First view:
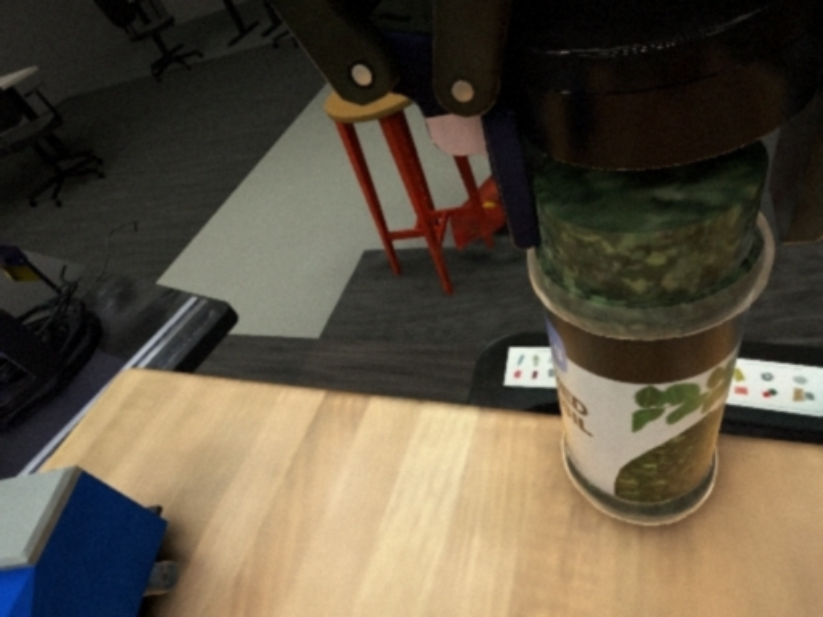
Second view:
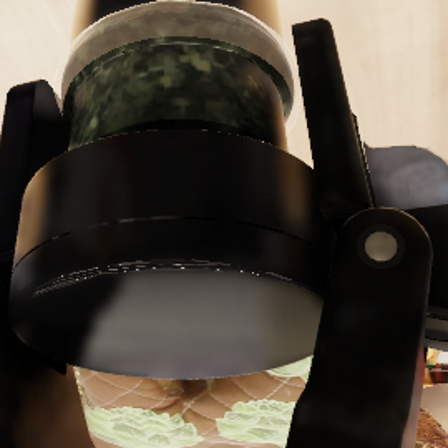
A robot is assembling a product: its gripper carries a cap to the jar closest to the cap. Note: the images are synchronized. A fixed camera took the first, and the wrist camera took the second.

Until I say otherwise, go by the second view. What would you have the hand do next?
Swing the cap's rear end 3 degrees to the near side, pivoting on its leading end. Move the cap 9 mm to the far side. Then push it straight on.
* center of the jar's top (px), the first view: (640, 165)
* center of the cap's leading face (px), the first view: (654, 91)
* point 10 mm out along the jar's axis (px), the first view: (641, 118)
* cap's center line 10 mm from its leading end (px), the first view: (654, 37)
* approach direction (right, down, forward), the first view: [0.30, 0.68, 0.67]
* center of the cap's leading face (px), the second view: (176, 216)
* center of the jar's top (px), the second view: (178, 190)
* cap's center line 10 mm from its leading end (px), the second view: (176, 273)
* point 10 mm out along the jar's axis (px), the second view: (179, 238)
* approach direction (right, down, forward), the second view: [0.01, -0.79, 0.61]
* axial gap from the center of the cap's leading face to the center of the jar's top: 11 mm
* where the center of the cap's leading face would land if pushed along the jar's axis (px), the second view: (175, 163)
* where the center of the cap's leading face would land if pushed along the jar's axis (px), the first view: (652, 142)
